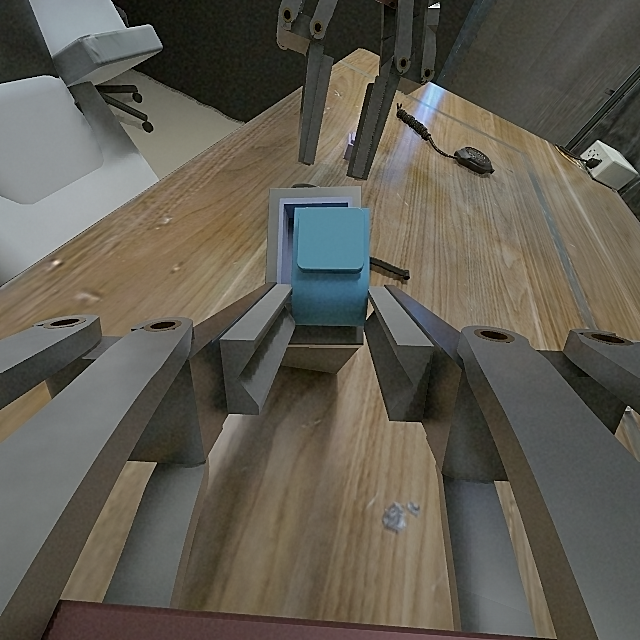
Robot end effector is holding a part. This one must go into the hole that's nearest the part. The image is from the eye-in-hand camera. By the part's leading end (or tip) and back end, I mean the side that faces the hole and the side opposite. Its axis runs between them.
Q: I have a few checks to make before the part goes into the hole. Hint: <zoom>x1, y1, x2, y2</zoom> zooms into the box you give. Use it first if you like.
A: <zoom>160, 130, 470, 440</zoom>
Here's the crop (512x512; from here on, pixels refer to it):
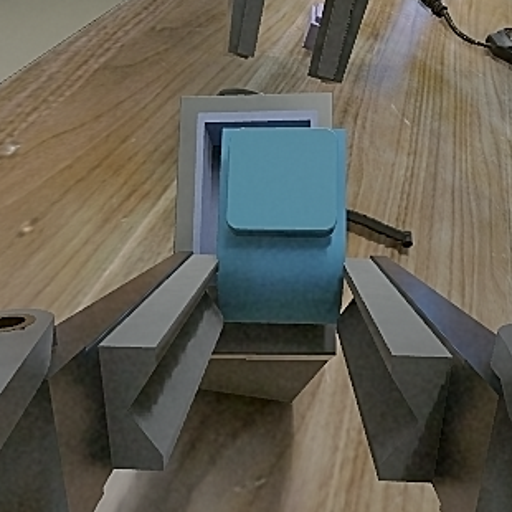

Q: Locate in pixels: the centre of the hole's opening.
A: (256, 195)

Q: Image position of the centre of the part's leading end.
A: (281, 241)

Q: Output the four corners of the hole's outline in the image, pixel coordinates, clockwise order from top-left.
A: (204, 122), (310, 119), (311, 274), (199, 274)

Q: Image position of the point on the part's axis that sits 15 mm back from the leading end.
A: (281, 222)

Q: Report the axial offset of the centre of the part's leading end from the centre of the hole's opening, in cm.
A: 0.57

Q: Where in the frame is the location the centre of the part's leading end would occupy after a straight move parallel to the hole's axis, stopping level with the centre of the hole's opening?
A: (282, 247)

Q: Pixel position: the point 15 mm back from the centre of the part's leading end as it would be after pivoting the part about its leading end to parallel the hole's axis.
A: (280, 223)

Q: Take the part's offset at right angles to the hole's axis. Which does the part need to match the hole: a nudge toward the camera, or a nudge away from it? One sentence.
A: It needs a nudge away from the camera.

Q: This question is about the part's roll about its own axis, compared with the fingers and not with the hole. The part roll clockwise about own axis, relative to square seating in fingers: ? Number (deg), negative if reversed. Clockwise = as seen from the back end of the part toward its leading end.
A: 0

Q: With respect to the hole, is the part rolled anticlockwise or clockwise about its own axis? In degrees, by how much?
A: 1° clockwise

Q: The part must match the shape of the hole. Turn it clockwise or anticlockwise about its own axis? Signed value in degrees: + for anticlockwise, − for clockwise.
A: 1

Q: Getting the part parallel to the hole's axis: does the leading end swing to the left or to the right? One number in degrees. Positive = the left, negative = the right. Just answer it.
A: -1
